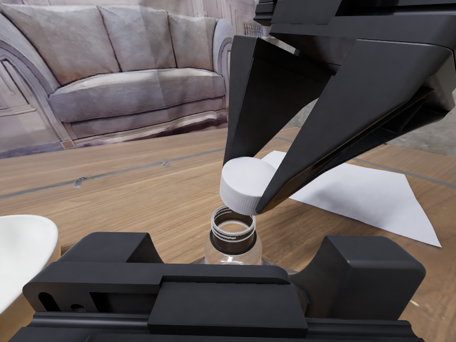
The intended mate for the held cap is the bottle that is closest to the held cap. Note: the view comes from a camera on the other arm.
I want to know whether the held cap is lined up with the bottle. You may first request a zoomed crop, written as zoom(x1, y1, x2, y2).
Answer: zoom(180, 140, 320, 280)
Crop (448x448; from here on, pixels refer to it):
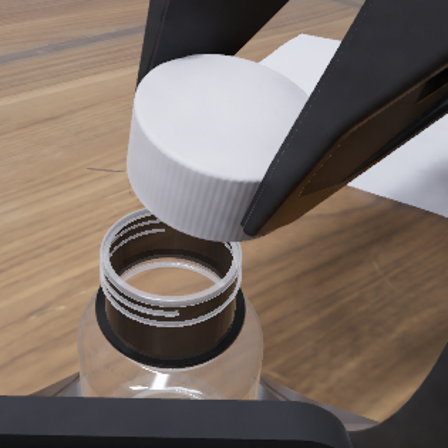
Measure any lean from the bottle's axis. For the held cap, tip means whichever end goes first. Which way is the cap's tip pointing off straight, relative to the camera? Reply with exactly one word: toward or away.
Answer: away
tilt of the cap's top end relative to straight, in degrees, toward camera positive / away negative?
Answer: +13°
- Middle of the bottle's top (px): (170, 246)
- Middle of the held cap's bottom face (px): (212, 174)
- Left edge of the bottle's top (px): (99, 243)
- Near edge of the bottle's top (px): (166, 302)
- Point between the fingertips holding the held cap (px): (203, 154)
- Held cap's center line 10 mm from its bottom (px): (221, 140)
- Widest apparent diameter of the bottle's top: 143 px
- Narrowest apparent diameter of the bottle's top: 99 px
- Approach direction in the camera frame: [0.01, 0.90, 0.44]
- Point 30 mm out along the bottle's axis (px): (171, 133)
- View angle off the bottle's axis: 48 deg
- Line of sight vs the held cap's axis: 44 deg
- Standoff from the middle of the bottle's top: 20.4 mm
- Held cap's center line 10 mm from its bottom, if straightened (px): (214, 133)
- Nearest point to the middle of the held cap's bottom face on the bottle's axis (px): (171, 172)
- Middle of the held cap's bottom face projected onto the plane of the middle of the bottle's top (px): (209, 249)
